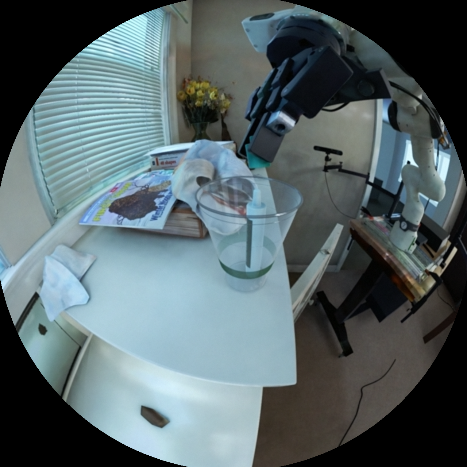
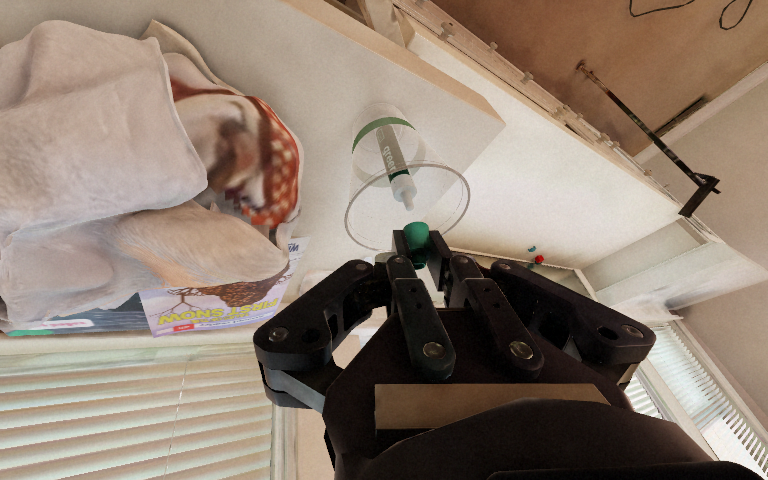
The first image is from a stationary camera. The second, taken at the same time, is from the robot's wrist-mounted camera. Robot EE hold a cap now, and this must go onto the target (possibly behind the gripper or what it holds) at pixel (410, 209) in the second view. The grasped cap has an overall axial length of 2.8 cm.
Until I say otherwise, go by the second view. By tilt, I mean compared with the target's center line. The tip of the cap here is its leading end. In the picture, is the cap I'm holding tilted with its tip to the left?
No
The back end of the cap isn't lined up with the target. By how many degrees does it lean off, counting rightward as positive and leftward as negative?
-13°
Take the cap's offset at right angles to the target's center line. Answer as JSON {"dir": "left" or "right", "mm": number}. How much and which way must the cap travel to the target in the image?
{"dir": "right", "mm": 1.2}
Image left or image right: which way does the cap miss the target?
Image left
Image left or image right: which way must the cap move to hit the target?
Image right
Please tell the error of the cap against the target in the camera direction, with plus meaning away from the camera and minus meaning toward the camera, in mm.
-3.5 mm
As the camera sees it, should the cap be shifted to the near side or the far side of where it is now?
the far side
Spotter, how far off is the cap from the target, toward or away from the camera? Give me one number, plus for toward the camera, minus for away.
+3.5 mm
